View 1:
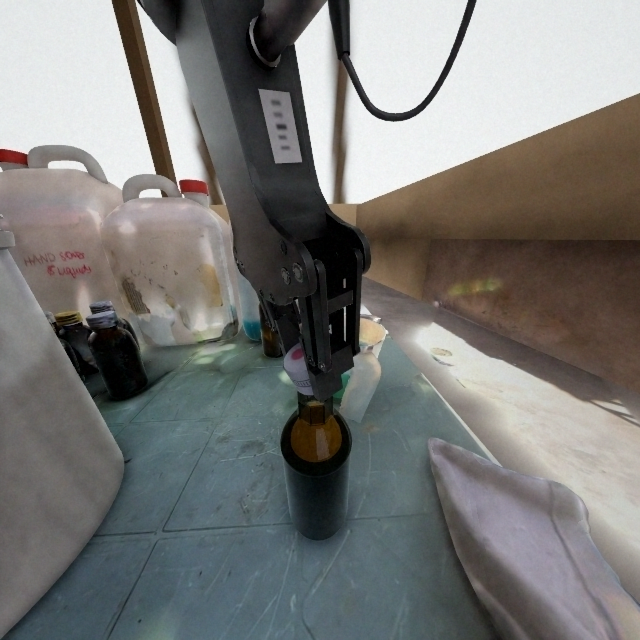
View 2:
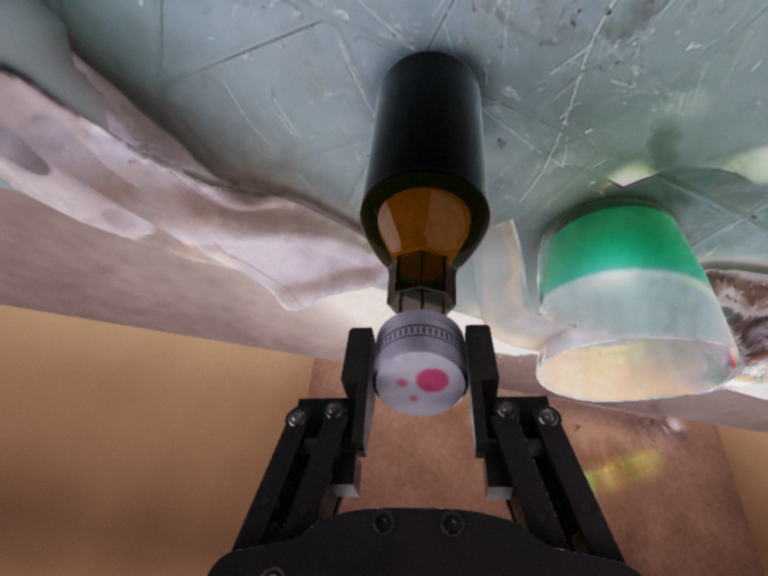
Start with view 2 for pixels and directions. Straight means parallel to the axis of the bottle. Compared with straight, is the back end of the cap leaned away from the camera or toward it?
Toward the camera
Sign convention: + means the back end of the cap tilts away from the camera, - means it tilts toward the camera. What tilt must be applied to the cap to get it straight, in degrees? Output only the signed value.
+23.9
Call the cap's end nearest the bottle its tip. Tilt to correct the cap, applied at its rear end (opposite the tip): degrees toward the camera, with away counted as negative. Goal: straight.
-23.9°
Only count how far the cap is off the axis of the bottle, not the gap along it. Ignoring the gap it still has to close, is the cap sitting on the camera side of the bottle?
No
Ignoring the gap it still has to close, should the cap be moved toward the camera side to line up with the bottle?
Yes
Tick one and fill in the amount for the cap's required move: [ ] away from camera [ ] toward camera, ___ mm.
Toward camera, 1.6 mm
